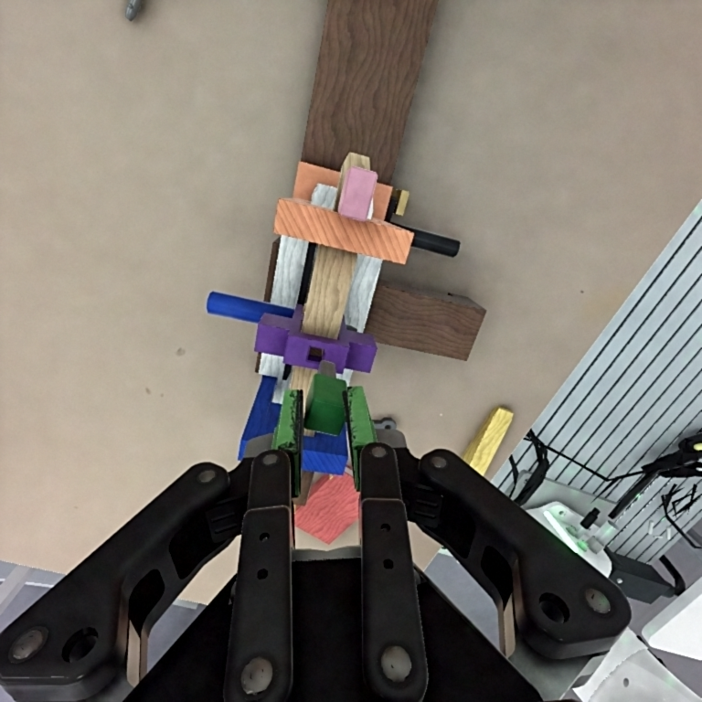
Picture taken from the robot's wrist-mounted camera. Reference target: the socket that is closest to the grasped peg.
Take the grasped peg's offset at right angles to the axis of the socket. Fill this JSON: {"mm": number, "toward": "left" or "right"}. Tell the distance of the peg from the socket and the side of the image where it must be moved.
{"mm": 6, "toward": "left"}
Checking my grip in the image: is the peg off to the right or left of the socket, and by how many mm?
Right, 6 mm
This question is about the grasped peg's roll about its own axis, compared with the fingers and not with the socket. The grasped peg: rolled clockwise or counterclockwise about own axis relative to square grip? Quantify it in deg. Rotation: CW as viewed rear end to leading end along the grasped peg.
Clockwise, 17.2°
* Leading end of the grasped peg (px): (326, 365)
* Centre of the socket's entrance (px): (316, 355)
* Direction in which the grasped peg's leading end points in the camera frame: [-0.07, -0.38, 0.92]
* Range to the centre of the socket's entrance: 21.2 cm
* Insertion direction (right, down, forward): [-0.06, -0.39, 0.92]
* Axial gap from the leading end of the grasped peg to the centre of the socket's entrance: 17 mm
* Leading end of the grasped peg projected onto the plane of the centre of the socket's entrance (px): (326, 352)
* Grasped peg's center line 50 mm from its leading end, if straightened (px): (326, 417)
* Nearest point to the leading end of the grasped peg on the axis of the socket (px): (315, 368)
